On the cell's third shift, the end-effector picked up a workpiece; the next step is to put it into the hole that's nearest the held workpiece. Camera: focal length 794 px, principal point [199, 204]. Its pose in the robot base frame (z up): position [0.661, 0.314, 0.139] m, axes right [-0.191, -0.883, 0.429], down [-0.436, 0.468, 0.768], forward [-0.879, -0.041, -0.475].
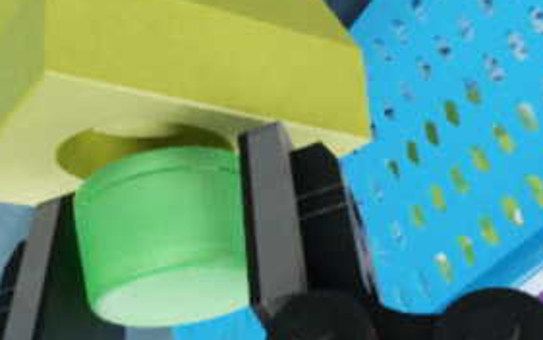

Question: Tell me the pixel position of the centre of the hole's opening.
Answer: [145, 158]
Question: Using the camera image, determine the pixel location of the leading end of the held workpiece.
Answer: [167, 193]
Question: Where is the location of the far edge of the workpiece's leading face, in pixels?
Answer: [168, 230]
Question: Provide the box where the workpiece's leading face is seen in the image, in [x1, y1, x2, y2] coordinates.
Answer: [73, 145, 259, 232]
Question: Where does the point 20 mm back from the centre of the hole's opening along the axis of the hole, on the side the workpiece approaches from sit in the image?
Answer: [148, 266]
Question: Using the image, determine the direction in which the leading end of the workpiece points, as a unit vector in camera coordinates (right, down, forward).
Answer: [-0.16, -0.89, 0.42]
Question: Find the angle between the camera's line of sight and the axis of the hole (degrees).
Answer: 68.2
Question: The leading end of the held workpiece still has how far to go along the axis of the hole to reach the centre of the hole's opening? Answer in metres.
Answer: 0.010 m
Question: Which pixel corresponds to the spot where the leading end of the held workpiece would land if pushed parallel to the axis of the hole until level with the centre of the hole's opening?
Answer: [165, 134]
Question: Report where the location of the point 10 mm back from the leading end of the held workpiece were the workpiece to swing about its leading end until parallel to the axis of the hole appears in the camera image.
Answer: [169, 252]
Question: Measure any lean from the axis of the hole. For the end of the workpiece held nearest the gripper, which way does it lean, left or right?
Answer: right
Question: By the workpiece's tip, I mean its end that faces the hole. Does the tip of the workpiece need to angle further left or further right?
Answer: Further right
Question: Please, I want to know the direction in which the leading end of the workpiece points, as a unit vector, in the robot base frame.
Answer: [0.05, -0.30, -0.95]
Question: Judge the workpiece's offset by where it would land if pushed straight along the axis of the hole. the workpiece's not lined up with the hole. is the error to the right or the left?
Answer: to the right
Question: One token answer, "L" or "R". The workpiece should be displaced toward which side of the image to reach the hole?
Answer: L
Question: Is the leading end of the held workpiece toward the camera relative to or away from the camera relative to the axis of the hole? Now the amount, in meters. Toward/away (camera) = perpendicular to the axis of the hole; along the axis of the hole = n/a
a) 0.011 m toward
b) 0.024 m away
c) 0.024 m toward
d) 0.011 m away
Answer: a
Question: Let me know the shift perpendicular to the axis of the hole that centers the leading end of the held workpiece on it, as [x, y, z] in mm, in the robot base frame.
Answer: [-9.3, 4.7, -3.7]
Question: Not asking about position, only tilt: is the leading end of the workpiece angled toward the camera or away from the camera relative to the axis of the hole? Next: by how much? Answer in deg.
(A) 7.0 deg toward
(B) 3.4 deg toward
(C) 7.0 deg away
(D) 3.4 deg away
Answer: C
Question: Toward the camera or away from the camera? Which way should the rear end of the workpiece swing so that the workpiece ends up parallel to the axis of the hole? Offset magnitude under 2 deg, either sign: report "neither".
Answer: Away
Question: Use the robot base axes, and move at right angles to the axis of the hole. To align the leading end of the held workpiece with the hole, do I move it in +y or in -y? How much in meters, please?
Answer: 0.005 m +y
